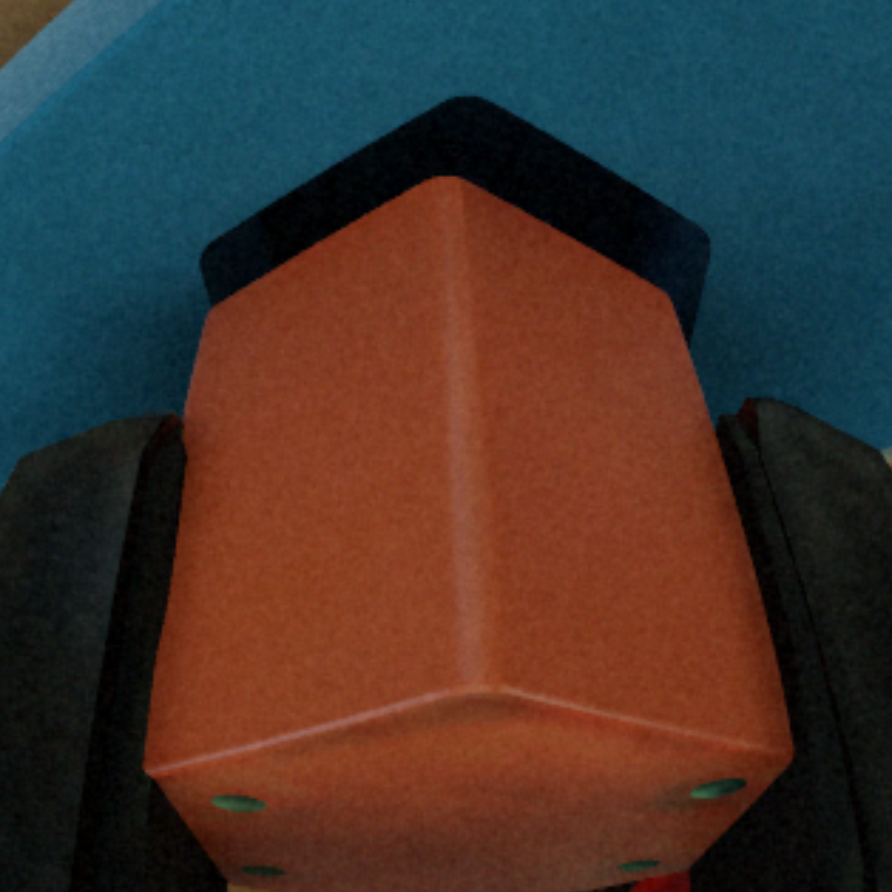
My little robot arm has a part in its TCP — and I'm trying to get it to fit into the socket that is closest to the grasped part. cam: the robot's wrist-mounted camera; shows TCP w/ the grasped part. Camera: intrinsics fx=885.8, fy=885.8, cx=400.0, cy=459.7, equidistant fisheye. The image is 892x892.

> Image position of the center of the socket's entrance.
[465, 342]
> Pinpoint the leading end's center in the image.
[447, 394]
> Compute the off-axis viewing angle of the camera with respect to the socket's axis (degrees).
45.1°
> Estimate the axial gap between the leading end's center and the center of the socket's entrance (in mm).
2.0 mm
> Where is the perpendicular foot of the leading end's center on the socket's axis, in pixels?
[466, 359]
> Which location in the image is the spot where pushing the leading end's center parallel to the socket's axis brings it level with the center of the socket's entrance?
[446, 377]
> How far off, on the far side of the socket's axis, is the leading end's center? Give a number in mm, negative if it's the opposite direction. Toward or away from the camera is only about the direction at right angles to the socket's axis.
4.3
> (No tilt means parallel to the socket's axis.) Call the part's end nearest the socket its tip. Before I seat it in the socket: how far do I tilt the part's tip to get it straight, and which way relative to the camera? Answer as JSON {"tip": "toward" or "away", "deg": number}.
{"tip": "toward", "deg": 3.1}
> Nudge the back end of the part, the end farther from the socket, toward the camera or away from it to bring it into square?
Away from it
